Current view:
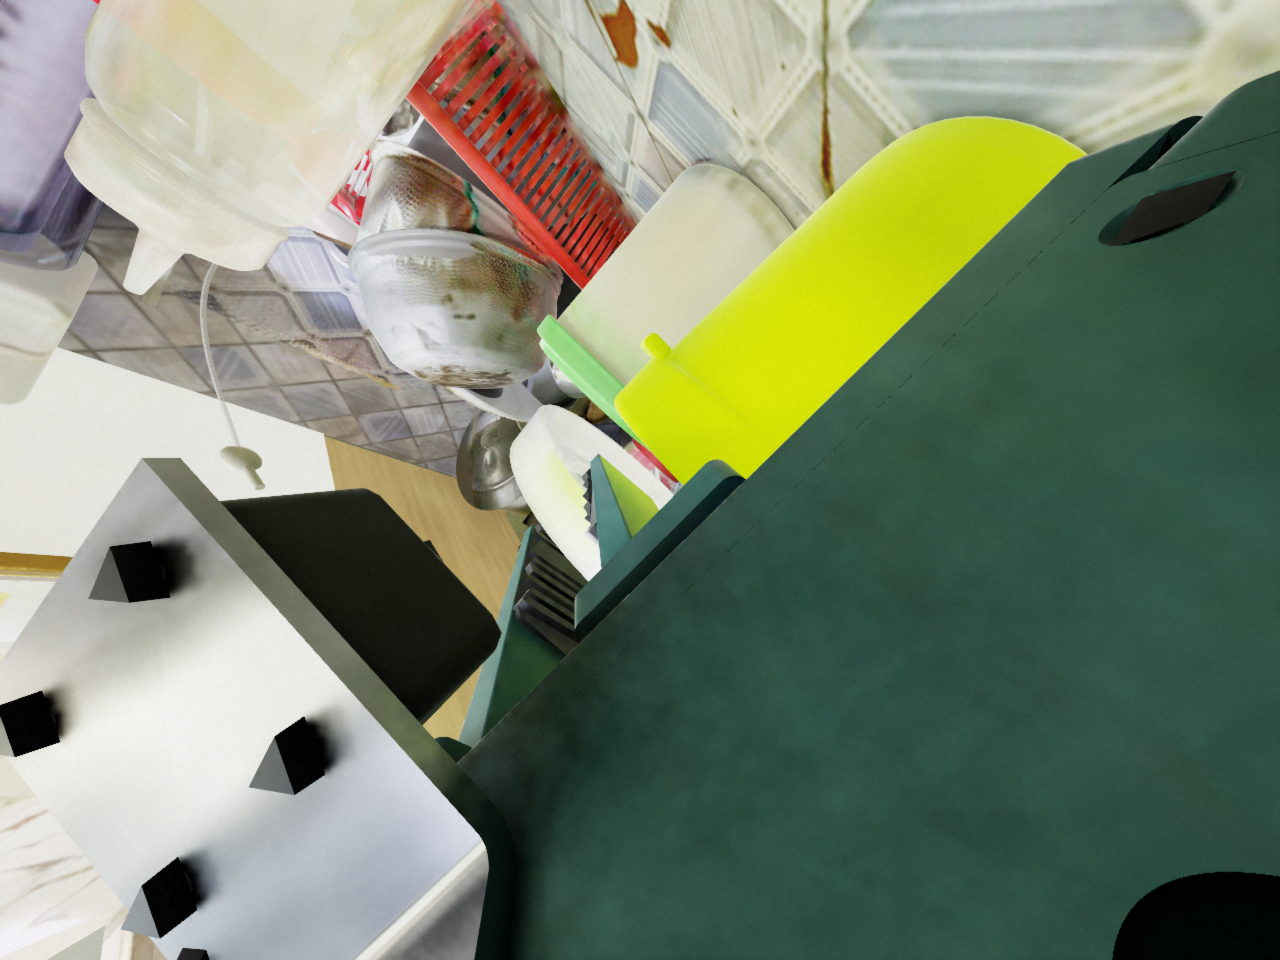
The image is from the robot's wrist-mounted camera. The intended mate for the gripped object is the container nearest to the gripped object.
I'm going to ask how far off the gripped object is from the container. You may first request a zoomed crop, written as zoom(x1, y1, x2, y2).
zoom(400, 210, 970, 780)
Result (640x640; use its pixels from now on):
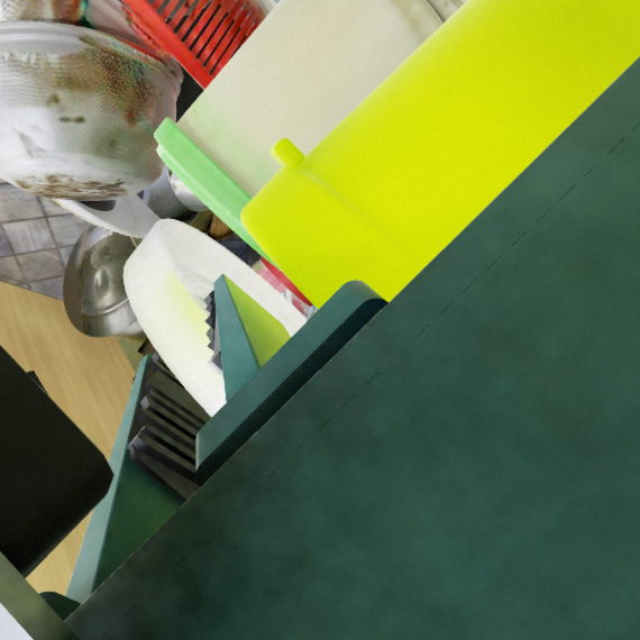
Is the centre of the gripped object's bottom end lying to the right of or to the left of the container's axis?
left
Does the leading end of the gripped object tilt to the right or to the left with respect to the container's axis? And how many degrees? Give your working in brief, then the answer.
Leading end at (289, 332)
10 mm back along its center line: (272, 350)
If it were straight, that would be at (272, 350)
The difference has a component of 0.2 px to the left
At about 2.56 px/mm, that's 0.2 / 2.56 = 0.1 mm
Its back end leans asin(0.1 / 10) = 1° that way, so its leading end points to the right
Answer: right, 1°
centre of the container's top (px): (354, 325)
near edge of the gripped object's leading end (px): (248, 356)
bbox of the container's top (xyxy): [239, 216, 481, 452]
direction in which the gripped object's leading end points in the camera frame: [0.69, -0.71, -0.17]
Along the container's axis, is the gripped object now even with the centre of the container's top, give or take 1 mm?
no
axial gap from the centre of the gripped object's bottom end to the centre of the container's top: 19.1 mm
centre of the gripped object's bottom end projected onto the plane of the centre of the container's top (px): (324, 296)
